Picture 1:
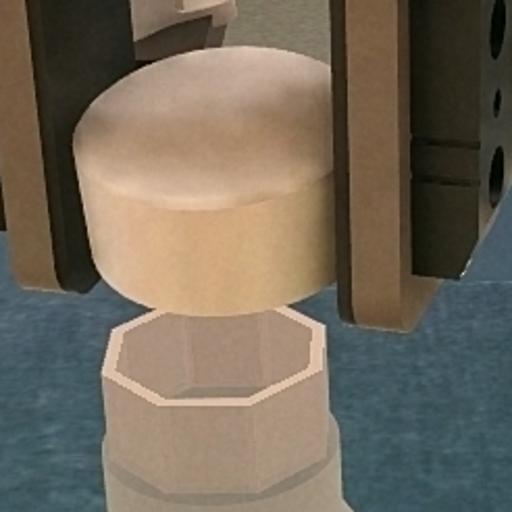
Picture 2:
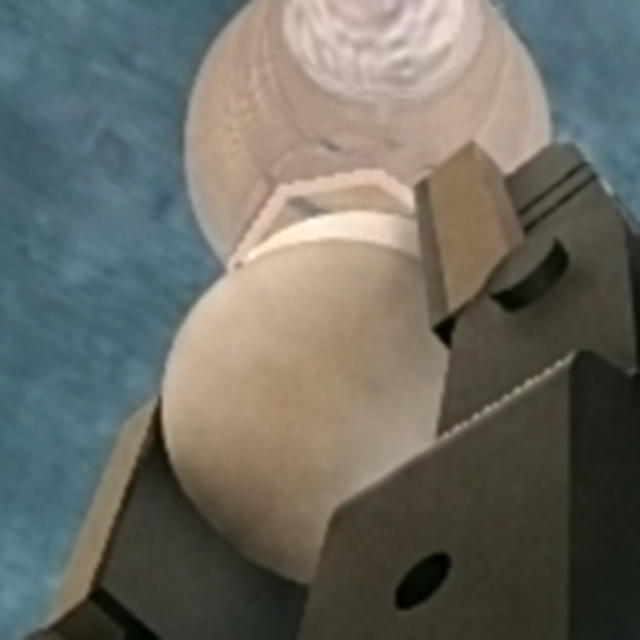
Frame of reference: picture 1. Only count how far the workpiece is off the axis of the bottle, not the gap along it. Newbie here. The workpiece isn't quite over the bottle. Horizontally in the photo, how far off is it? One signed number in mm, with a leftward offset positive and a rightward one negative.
-3 mm

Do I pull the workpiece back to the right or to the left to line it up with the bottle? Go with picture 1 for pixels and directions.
left

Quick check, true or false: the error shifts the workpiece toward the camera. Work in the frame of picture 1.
False

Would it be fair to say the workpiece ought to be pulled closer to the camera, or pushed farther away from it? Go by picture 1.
pulled

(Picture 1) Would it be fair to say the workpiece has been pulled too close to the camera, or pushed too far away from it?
pushed

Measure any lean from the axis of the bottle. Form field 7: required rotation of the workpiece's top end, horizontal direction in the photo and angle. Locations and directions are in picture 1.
Right, 3.3°

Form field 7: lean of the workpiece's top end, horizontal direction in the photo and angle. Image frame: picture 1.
Left, 3.3°

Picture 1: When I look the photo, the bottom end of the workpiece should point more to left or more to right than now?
left

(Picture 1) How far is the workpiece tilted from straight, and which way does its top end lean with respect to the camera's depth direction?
8.5 degrees, top end toward the camera
